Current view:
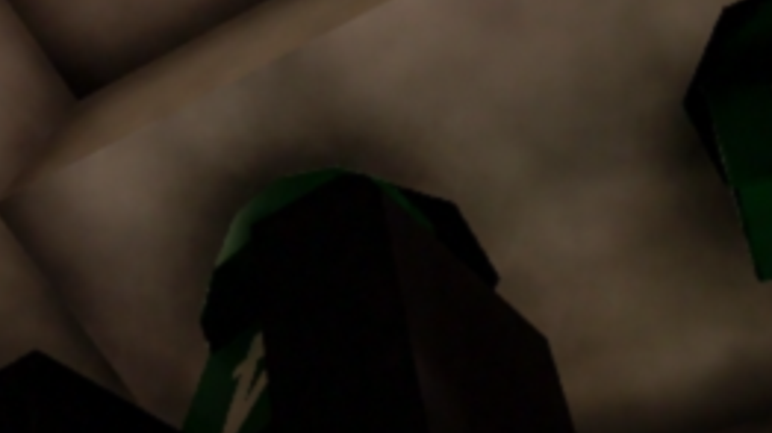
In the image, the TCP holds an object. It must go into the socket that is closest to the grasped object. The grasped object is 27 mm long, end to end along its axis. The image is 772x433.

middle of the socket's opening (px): (377, 281)
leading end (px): (337, 252)
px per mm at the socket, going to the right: 12.6
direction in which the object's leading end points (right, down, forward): [0.13, -0.42, 0.90]
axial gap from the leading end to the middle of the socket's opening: 3.3 mm
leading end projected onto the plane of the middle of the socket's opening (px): (344, 230)
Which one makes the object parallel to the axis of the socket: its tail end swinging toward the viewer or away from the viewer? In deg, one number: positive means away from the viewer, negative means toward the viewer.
+2
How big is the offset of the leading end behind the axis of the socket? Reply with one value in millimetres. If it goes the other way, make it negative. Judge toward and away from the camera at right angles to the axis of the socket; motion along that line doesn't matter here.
-3.8
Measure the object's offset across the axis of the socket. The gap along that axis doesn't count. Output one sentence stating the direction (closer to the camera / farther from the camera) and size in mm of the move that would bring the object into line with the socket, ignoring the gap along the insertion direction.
Move it 3.8 mm farther from the camera.
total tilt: 2°
